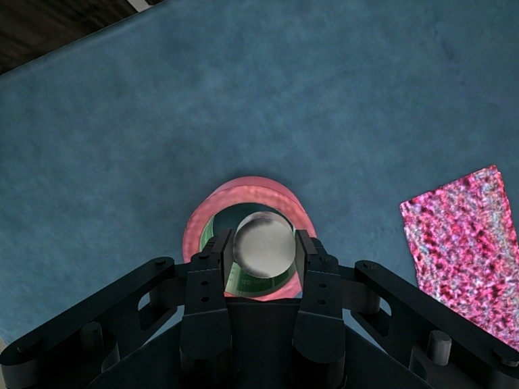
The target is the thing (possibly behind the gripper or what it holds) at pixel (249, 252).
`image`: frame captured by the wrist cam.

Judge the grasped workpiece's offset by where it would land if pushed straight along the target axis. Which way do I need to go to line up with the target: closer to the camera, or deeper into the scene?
Deeper into the scene.
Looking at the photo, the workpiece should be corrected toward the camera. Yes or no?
No
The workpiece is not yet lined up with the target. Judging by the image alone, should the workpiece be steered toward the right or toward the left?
Toward the left
